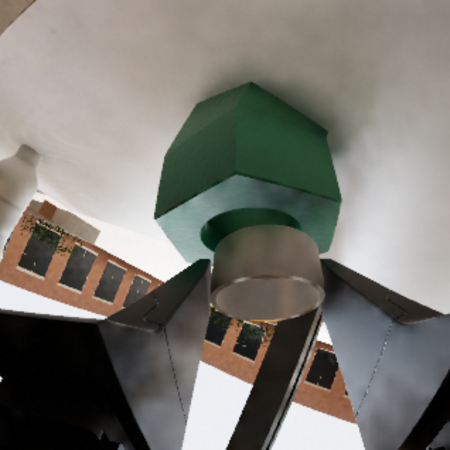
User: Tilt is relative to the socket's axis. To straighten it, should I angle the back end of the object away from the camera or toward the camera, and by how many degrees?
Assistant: Away from the camera, 6 degrees

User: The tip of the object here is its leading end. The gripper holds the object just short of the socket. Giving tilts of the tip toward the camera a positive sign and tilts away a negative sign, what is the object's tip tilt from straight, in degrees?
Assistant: -6°

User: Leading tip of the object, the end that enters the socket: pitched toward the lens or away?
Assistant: Away

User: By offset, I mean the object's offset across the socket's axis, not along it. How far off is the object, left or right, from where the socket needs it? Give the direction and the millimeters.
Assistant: 5 mm right

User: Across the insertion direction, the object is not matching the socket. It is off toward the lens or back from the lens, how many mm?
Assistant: Toward the lens, 4 mm.

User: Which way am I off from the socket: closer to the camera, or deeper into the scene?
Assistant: Closer to the camera.
